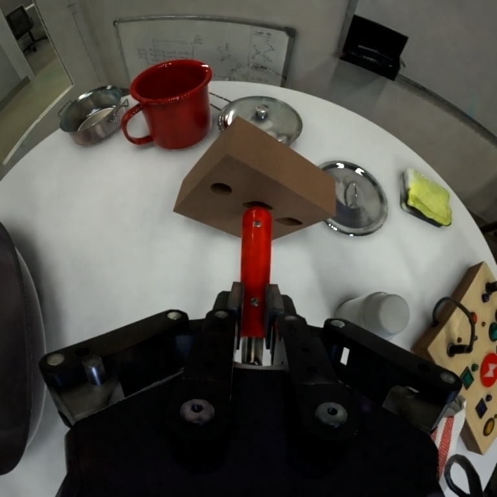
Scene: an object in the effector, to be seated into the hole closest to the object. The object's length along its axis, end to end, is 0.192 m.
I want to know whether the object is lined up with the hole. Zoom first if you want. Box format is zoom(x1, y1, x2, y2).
zoom(220, 140, 350, 270)
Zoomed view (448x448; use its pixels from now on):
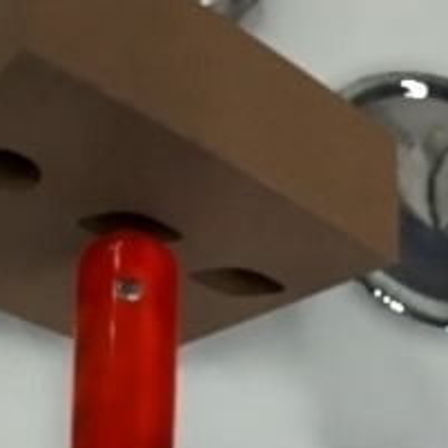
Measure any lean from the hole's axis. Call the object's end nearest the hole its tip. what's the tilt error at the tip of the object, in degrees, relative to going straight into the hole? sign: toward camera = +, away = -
-6°
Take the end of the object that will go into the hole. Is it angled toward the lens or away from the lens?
Away from the lens
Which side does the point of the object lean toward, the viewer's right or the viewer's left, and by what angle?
The viewer's left, 5°
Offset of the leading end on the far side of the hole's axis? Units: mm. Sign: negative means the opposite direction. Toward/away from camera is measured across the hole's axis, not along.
-0.3
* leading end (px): (129, 235)
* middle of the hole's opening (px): (129, 229)
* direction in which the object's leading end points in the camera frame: [0.05, -0.89, 0.45]
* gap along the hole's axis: 1.4 mm
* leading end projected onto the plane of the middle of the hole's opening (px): (130, 229)
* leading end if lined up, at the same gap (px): (128, 235)
